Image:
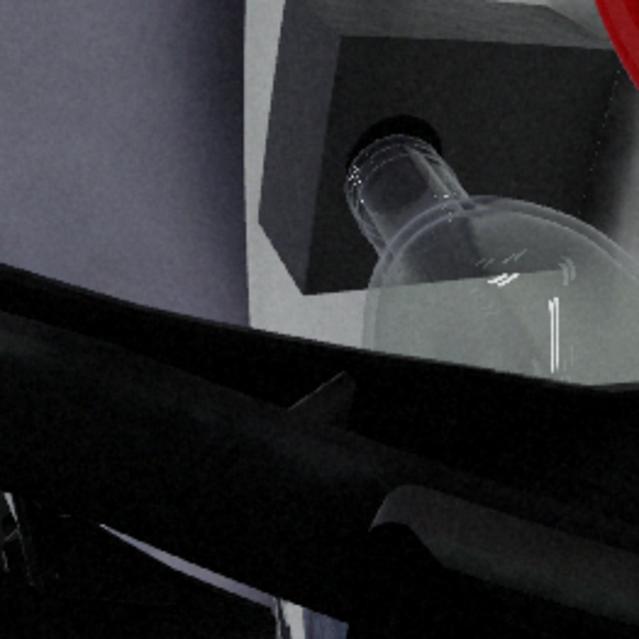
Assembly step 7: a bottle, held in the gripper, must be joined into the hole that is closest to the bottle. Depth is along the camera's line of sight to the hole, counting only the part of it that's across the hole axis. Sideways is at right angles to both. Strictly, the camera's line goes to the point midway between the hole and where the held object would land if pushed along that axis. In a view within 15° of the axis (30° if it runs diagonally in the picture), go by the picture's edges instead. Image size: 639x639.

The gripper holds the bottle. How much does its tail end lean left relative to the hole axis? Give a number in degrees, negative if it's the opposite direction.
4
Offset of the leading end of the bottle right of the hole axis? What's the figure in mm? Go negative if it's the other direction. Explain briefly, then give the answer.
Leading end at (393, 179), hole at (395, 163)
Gap along the axis ≈ 5.8 mm
Pushed straight in, it lands at (385, 171)
Its miss has a component of 12.5 px left
Scale that way ≈ 3.38 px/mm
Offset = 12.5 / 3.38 = 3.7 mm
=> -3.7
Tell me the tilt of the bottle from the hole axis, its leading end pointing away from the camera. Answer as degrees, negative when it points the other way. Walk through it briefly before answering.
Leading end at (393, 179)
50 mm back along its center line: (449, 263)
If it were straight, that would be at (471, 265)
The difference has a component of 15.4 px towards the camera
At about 2.95 px/mm, that's 15.4 / 2.95 = 5.2 mm
Its tail end leans asin(5.2 / 50) = 6° that way, so its leading end points away from the camera
=> 6
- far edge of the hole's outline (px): (422, 193)
